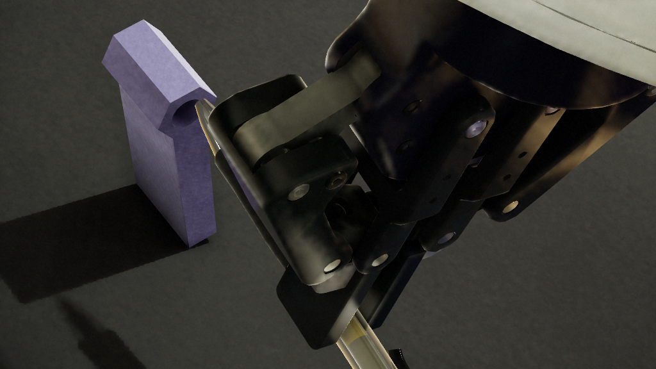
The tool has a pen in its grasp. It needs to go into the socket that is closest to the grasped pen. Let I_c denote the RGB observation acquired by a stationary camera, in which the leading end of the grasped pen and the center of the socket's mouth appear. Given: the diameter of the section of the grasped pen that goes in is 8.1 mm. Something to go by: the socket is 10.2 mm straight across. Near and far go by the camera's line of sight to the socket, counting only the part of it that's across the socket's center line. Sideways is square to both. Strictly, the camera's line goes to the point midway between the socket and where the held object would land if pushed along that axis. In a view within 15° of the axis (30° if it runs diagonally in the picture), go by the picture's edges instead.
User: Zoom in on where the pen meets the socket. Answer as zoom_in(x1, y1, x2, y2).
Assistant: zoom_in(170, 50, 270, 150)
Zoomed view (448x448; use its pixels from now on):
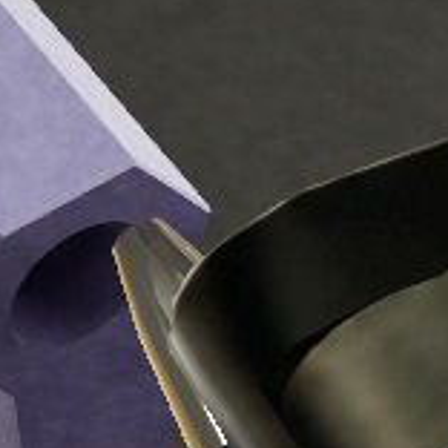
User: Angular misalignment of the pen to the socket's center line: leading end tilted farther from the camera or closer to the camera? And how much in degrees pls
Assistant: closer, 8 degrees
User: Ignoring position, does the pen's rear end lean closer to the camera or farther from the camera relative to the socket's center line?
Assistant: farther
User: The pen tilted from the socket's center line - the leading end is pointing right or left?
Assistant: right
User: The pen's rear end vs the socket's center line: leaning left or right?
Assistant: left
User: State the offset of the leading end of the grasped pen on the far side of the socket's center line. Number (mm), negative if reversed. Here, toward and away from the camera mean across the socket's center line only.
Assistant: -2
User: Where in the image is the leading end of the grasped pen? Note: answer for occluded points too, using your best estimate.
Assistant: [138, 237]
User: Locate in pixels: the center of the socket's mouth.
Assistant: [79, 285]
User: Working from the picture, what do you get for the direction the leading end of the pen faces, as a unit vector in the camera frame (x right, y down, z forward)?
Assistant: [-0.52, -0.77, 0.38]
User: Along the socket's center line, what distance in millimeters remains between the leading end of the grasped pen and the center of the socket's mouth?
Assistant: 1 mm
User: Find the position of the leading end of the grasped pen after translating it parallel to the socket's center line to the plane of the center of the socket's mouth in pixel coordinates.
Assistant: [128, 226]
